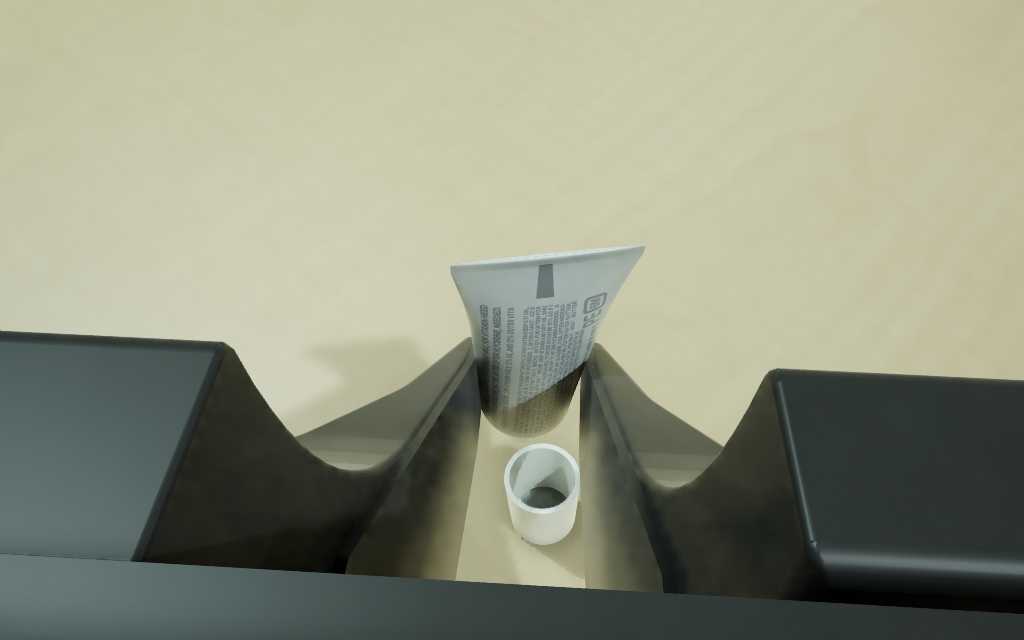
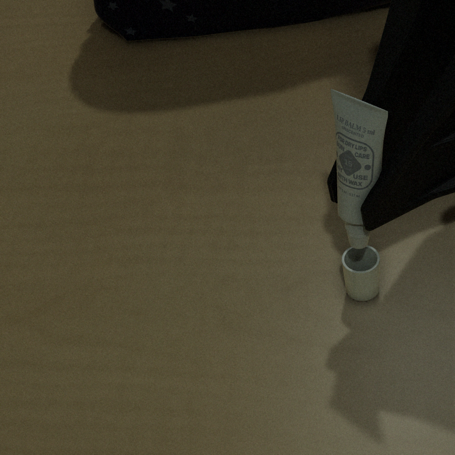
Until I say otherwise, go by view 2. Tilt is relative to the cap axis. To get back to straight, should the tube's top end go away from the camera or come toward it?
Toward
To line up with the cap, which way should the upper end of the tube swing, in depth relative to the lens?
Toward the lens
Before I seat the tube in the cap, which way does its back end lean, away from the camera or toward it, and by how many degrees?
Away from the camera, by 8 degrees.
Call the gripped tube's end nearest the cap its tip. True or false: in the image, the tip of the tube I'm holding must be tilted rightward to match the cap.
True
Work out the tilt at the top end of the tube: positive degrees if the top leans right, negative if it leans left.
+4°
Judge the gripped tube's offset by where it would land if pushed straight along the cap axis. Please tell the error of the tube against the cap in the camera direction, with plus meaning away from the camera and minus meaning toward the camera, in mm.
-5.5 mm
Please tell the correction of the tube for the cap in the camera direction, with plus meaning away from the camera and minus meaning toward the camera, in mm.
+5.5 mm
